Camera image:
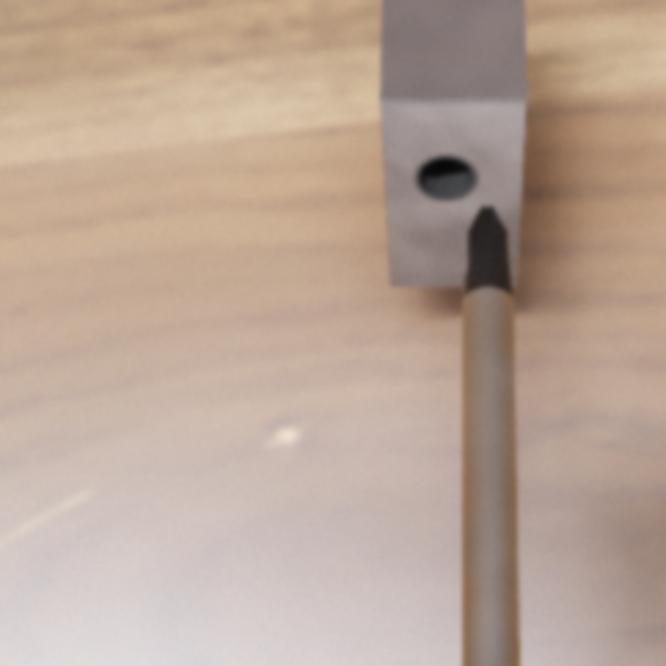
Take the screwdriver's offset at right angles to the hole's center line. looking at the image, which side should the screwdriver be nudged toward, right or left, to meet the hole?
left
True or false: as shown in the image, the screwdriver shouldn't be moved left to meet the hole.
False
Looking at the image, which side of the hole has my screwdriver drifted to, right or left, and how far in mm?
Right, 4.9 mm
